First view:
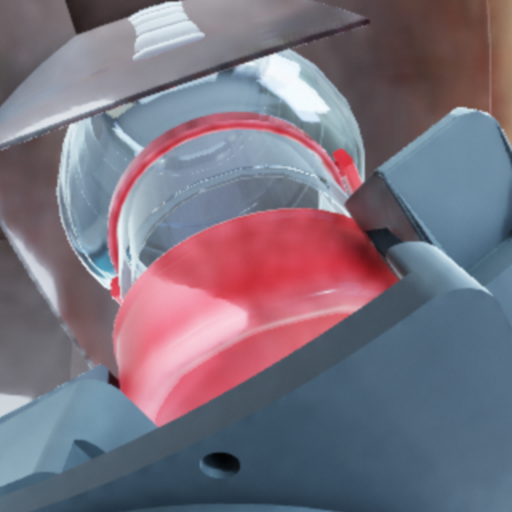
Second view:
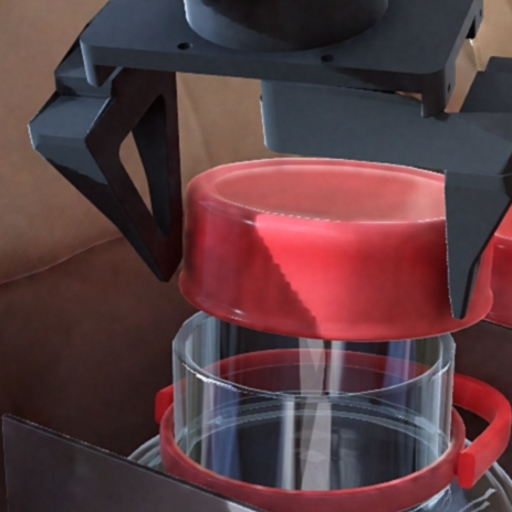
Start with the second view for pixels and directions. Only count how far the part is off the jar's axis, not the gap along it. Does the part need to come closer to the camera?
Yes.
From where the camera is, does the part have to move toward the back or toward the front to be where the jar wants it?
front
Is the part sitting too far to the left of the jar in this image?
No
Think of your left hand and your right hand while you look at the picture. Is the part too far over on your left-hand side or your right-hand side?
It's too far over on the right-hand side.
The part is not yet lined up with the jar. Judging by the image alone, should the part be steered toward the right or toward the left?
Toward the left
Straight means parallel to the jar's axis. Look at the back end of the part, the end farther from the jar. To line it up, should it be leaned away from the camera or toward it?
Toward it
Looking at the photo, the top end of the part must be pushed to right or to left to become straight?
left
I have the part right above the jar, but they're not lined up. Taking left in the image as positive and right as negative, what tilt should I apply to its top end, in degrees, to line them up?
2°
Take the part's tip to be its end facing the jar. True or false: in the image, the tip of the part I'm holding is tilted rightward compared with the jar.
False
